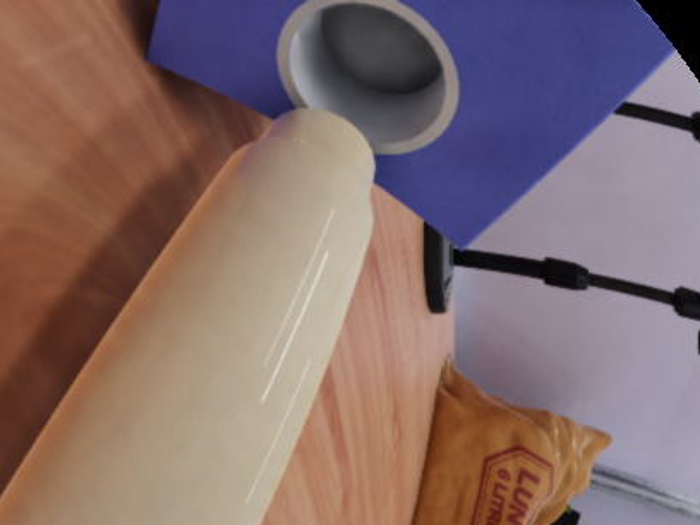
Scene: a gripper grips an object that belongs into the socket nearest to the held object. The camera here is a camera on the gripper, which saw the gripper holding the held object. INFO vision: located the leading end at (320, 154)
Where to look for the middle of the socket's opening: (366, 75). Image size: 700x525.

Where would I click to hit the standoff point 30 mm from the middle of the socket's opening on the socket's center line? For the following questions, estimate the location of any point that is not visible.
(339, 131)
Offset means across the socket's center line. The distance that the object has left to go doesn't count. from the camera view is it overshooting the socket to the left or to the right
to the left
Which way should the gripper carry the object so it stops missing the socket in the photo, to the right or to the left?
It should carry it to the right.
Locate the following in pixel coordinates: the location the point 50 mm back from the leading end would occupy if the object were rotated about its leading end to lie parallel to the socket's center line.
(246, 293)
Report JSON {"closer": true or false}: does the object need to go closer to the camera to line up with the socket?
{"closer": true}
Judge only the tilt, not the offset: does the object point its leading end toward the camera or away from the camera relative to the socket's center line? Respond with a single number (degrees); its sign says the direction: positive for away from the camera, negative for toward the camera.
-3
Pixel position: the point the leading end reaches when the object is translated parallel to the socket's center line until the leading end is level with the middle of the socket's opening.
(324, 148)
